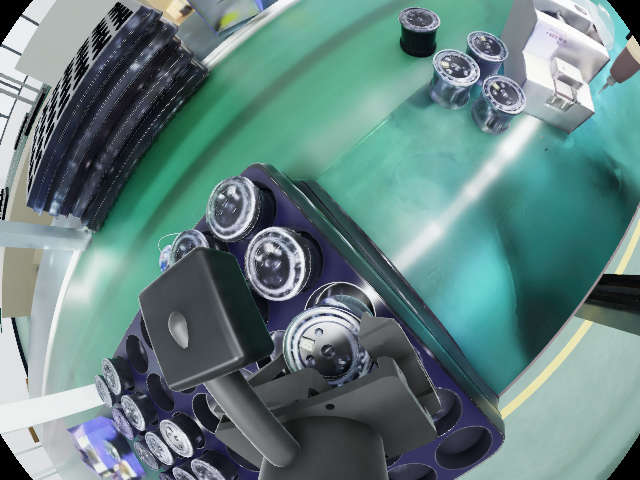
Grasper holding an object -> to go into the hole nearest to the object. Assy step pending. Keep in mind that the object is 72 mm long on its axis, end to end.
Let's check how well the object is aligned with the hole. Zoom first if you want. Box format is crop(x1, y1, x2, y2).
crop(270, 230, 440, 400)
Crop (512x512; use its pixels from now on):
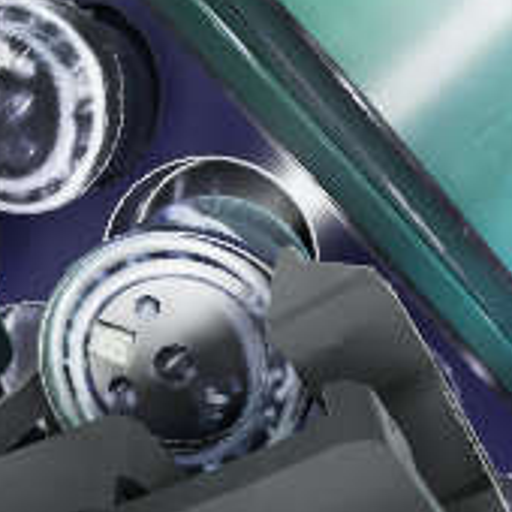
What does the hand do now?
Move the object 4 mm left and 10 mm up in the image. Then push it straight in.
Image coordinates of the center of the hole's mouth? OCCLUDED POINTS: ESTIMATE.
[207, 263]
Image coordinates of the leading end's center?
[213, 297]
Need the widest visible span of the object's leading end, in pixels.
207
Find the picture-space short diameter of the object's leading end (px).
197
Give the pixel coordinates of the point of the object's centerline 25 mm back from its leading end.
[202, 317]
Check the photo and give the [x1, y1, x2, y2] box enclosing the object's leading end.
[112, 195, 318, 393]
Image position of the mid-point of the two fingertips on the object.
[174, 327]
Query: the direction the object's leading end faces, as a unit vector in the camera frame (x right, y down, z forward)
[0.22, 0.09, 0.97]
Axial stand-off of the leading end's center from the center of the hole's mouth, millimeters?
Can't tell exactly at this size: roughly 0 to 21 mm. A closer look would help.
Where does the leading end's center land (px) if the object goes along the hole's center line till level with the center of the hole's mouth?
[217, 291]
